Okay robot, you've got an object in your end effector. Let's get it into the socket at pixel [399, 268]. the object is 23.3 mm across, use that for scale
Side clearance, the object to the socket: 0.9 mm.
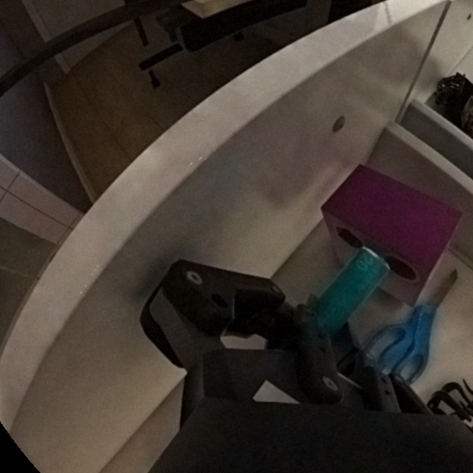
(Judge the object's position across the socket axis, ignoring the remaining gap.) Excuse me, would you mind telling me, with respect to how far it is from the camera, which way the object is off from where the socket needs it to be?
Too near the camera
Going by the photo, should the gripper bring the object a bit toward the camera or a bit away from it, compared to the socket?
A bit away from the camera, 2.9 mm.
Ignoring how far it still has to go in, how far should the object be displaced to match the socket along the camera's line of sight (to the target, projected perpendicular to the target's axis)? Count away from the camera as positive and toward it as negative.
+2.9 mm
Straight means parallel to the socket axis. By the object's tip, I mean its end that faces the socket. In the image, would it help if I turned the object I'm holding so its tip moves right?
No
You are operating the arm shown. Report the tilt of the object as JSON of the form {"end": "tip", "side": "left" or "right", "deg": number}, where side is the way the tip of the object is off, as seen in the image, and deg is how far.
{"end": "tip", "side": "right", "deg": 3}
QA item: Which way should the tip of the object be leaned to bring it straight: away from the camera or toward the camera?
The tip should be leaned 13° away from the camera.
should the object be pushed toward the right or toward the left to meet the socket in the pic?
toward the right
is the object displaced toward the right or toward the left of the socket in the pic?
toward the left
